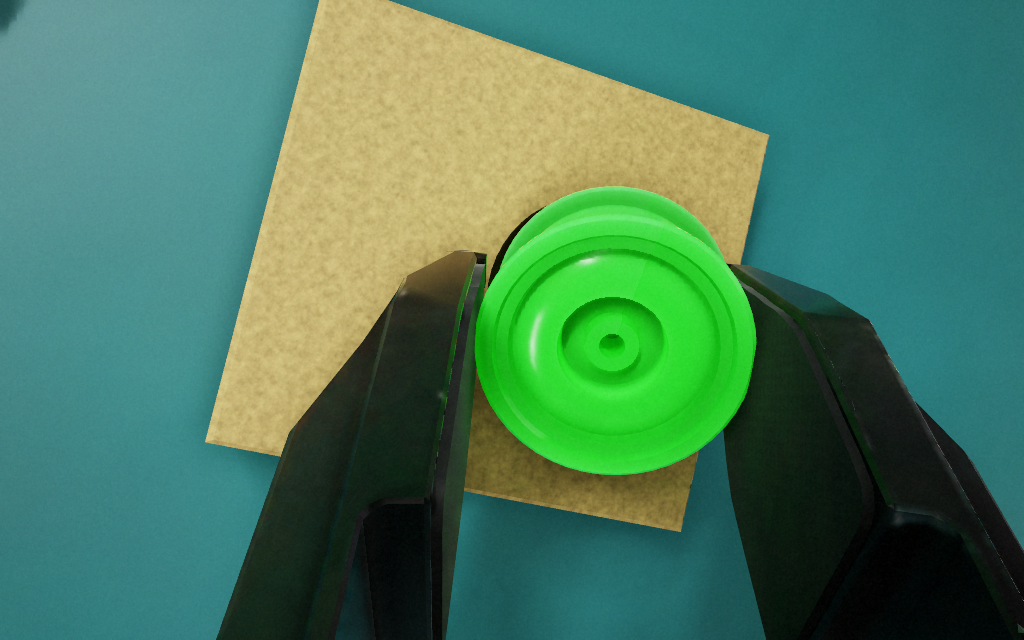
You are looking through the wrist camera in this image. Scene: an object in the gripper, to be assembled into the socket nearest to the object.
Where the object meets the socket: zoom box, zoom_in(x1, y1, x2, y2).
zoom_in(390, 130, 790, 530)
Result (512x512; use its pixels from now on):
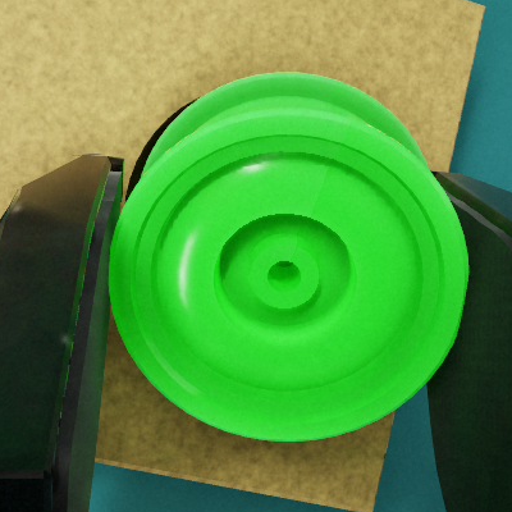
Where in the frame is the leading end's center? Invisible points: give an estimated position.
(282, 219)
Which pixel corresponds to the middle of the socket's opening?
(255, 221)
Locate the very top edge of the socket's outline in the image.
(251, 85)
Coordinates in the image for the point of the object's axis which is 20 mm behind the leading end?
(284, 284)
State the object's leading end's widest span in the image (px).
299 px
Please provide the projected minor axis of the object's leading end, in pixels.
281 px
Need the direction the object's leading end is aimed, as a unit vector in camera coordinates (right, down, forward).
[0.12, -0.33, 0.94]
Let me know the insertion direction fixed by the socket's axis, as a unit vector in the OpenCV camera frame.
[-0.26, -0.01, 0.97]
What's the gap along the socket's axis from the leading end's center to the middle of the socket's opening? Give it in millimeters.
12.8 mm
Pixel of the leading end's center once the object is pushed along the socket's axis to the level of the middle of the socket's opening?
(244, 221)
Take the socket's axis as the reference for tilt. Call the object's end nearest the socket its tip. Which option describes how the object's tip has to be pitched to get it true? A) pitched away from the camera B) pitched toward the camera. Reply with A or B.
B
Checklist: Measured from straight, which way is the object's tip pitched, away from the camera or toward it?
The tip is pitched 23° away from the camera.
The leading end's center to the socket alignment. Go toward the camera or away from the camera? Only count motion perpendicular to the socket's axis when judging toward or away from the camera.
away
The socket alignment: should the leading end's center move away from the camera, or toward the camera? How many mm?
away, 1.6 mm
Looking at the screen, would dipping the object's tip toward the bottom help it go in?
Yes
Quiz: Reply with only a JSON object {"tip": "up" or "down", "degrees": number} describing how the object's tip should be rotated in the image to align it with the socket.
{"tip": "down", "degrees": 18}
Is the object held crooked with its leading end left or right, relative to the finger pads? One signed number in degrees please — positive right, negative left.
5
